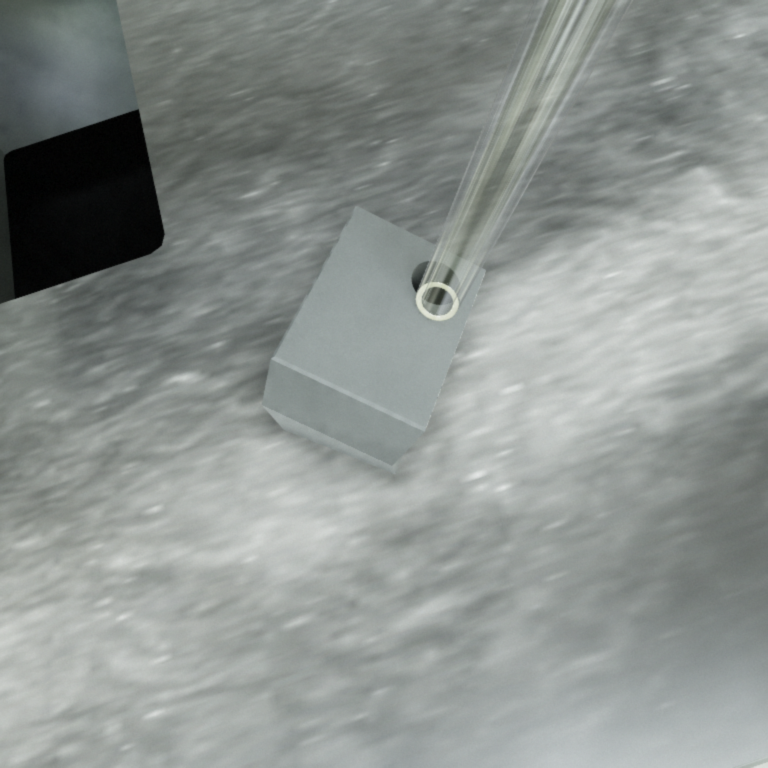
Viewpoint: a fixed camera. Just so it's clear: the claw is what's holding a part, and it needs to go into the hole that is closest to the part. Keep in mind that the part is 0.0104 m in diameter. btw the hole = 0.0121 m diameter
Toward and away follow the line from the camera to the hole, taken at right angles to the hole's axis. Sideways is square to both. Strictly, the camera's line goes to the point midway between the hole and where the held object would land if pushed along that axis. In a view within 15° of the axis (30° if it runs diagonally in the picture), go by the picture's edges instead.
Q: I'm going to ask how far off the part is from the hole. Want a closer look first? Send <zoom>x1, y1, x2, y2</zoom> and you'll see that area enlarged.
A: <zoom>340, 210, 530, 400</zoom>
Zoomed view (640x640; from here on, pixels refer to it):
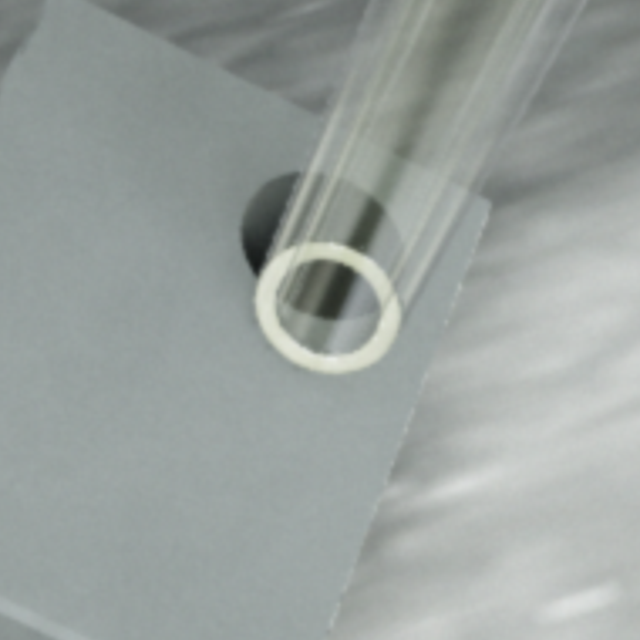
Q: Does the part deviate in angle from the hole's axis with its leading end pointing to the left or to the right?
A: Right
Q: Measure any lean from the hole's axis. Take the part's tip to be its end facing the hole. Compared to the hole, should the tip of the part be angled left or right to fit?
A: Left.
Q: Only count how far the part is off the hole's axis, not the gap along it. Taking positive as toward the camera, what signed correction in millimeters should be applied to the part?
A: -5 mm
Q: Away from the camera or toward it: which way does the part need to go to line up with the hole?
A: away
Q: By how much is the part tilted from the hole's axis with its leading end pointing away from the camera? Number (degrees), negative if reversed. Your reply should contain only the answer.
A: 6
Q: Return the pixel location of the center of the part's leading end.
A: (327, 308)
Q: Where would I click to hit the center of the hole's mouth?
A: (323, 244)
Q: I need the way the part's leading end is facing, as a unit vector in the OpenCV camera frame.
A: [-0.15, 0.35, 0.93]
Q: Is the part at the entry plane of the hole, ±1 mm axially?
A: Yes
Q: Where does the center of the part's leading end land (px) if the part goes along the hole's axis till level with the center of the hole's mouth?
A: (323, 314)
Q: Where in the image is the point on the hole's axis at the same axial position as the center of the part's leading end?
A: (327, 238)
